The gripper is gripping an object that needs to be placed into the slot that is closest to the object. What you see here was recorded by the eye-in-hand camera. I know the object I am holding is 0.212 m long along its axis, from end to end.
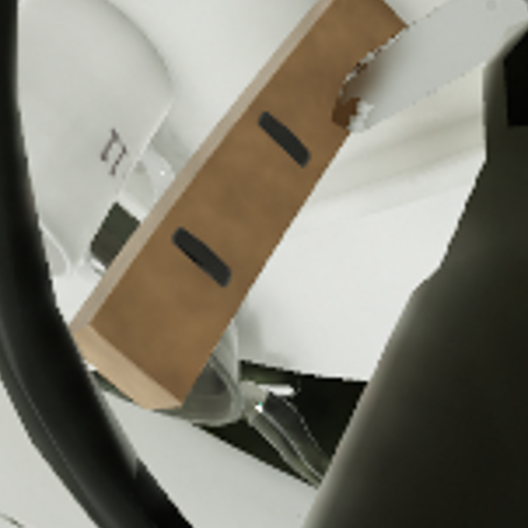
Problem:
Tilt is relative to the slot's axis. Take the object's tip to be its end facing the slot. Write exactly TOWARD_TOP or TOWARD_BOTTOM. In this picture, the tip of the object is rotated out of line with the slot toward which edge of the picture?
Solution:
TOWARD_BOTTOM
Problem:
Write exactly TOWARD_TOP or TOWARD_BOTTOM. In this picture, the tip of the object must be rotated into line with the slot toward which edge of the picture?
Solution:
TOWARD_TOP
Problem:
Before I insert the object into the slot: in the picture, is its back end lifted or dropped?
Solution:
Lifted
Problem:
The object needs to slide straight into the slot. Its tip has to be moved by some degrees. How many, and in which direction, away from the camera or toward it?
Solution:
4.4 degrees, away from the camera.
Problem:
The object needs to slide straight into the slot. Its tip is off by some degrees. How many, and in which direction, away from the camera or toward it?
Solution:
4.4 degrees, toward the camera.
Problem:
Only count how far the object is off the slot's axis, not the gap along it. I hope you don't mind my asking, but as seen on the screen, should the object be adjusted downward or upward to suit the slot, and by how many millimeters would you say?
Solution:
Upward, 3.3 mm
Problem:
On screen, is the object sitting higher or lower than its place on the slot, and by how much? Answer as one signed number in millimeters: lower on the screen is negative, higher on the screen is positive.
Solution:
-3.3 mm
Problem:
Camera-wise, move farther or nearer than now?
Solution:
Nearer
